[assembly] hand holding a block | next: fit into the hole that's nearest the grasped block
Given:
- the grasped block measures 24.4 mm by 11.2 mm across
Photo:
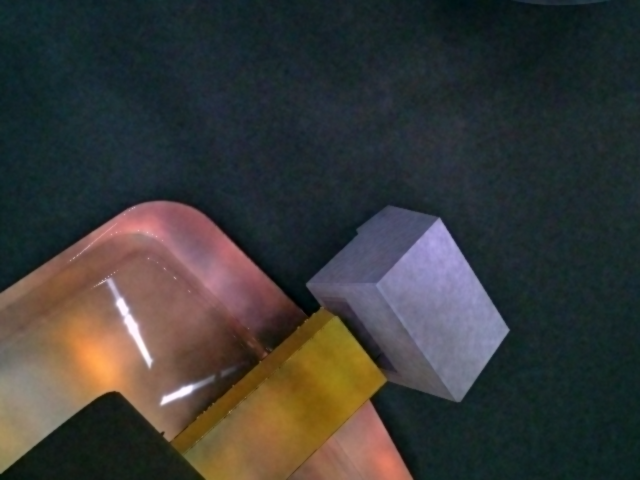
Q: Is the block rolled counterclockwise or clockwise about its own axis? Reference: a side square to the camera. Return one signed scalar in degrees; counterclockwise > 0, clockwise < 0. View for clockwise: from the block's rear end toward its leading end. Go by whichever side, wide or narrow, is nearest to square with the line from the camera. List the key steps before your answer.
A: Across its leading end, its midline runs from [329, 309] to [378, 373]
Square to the camera, that would run from [324, 309] to [385, 377]
So it's rolled about 29° clockwise
Final answer: -29

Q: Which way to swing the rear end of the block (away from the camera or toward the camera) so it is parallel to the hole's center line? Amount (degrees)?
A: toward, 13 degrees

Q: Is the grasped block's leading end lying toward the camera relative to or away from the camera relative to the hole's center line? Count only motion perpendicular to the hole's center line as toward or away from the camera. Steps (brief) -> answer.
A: Leading end at [354, 342], hole at [359, 336]
Gap along the axis ≈ 3.3 mm
Pushed straight in, it lands at [362, 334]
Its miss has a component of 3.0 px toward the camera
Scale that way ≈ 1.28 px/mm
Offset = 3.0 / 1.28 = 2.3 mm
Final answer: toward

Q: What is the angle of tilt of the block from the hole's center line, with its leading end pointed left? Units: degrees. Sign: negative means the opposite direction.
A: -5
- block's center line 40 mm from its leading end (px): [240, 449]
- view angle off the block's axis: 83 degrees
